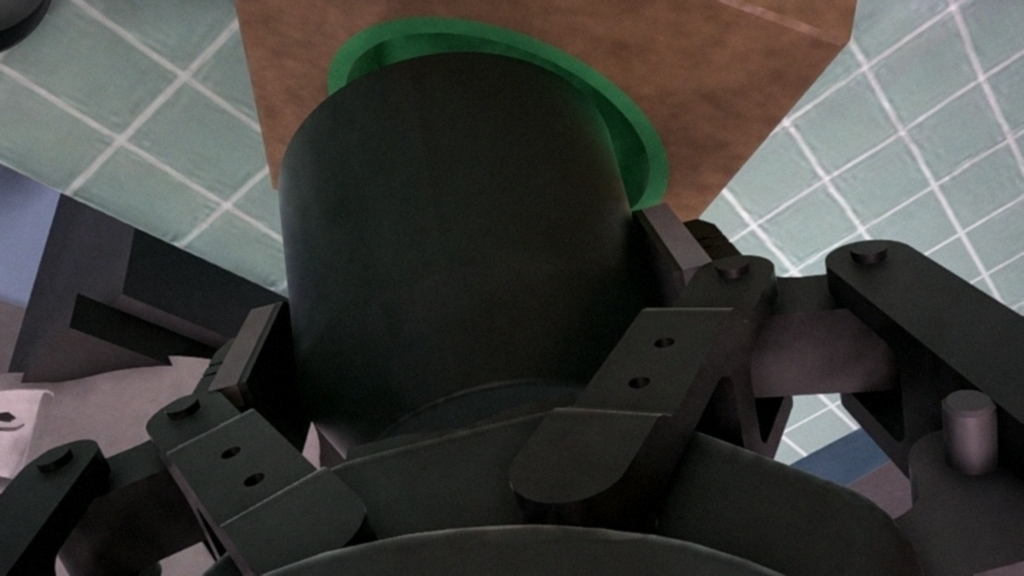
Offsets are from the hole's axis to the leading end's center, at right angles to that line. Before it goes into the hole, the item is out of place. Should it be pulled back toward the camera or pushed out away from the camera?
Pushed out
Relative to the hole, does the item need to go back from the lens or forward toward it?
Back from the lens, 7 mm.
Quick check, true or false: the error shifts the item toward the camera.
True
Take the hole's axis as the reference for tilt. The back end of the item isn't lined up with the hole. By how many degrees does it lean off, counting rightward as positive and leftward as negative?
+22°
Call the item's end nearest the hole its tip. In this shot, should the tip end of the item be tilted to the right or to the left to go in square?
It should be tilted to the right.
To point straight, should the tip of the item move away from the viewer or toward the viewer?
toward
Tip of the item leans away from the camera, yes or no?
Yes
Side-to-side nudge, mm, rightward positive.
6 mm
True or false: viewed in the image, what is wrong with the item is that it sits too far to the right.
False
